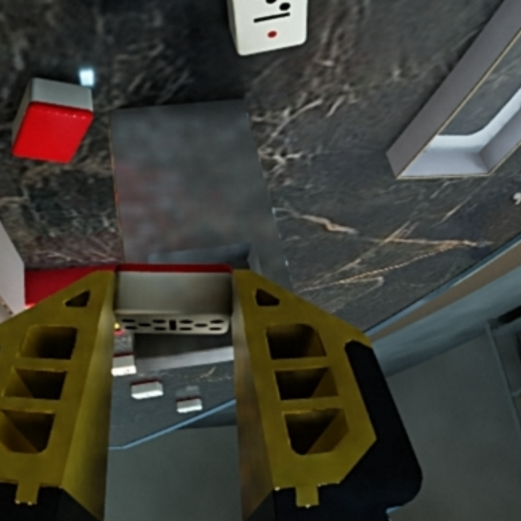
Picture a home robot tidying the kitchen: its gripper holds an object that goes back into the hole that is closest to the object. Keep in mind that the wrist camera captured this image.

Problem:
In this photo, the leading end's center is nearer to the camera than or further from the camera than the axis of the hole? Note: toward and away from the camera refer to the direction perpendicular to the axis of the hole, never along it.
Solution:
nearer
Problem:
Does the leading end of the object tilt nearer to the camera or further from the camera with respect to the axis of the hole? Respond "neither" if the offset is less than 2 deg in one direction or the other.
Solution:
further
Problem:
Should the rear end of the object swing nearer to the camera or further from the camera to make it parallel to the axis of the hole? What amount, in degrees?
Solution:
further, 4.7 deg
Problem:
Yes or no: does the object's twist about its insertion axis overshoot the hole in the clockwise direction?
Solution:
Yes
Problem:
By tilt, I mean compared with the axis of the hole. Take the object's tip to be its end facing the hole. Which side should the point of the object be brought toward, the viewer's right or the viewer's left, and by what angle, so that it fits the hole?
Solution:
The viewer's left, 2.8°
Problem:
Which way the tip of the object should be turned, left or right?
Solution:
It should be turned to the left.
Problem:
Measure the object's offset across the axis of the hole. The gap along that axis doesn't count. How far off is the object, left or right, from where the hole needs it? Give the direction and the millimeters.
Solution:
7 mm left
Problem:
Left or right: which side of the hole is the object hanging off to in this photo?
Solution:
left
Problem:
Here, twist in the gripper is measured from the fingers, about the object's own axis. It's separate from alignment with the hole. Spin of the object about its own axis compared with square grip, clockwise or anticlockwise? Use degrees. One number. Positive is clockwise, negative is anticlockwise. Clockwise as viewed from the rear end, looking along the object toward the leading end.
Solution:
0.9
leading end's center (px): [173, 311]
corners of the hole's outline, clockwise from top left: [147, 254], [254, 241], [266, 294], [154, 309]
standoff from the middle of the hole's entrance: 10 mm
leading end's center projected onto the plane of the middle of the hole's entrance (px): [171, 322]
